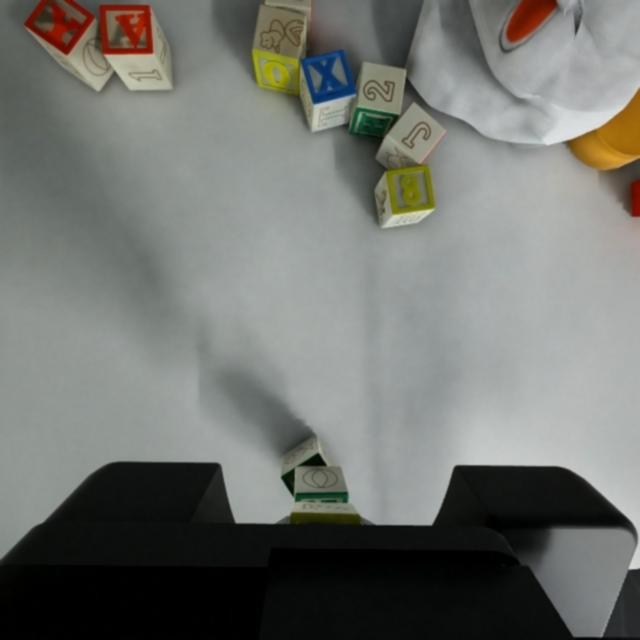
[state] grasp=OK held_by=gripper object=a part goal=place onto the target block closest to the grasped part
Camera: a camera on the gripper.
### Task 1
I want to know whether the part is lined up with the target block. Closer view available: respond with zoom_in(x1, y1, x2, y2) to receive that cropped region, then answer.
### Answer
zoom_in(250, 410, 430, 590)
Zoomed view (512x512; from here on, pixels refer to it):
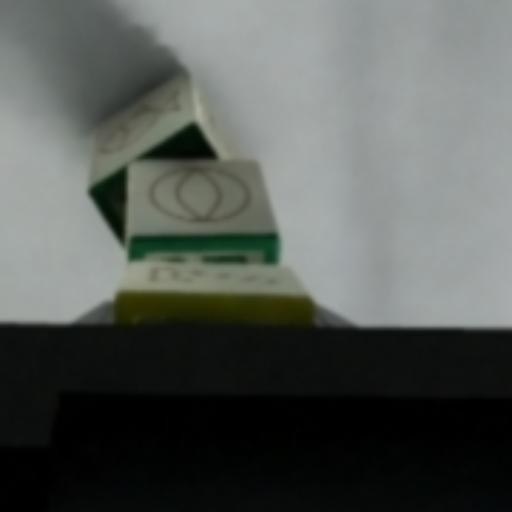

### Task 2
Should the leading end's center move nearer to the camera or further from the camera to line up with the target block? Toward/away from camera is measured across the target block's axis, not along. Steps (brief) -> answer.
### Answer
Leading end at (208, 362), target block at (203, 311)
Gap along the axis ≈ 18.7 mm
Pushed straight on, it lands at (200, 290)
Its miss has a component of 21.0 px nearer to the camera
Scale that way ≈ 5.06 px/mm
Offset = 21.0 / 5.06 = 4.2 mm
Answer: Further

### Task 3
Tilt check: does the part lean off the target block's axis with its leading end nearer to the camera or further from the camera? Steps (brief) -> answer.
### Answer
Leading end at (208, 362)
10 mm back along its center line: (209, 378)
If it were straight, that would be at (213, 409)
The difference has a component of 25.9 px nearer to the camera
At about 6.09 px/mm, that's 25.9 / 6.09 = 4.3 mm
Its tail end leans asin(4.3 / 10) = 25° that way, so its leading end points further from the camera
Answer: Further
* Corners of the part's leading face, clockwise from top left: (127, 259), (293, 264), (296, 475), (115, 469)
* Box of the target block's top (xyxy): [122, 234, 282, 390]
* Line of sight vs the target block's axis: 35°
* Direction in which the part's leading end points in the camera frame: [-0.01, 0.40, 0.91]
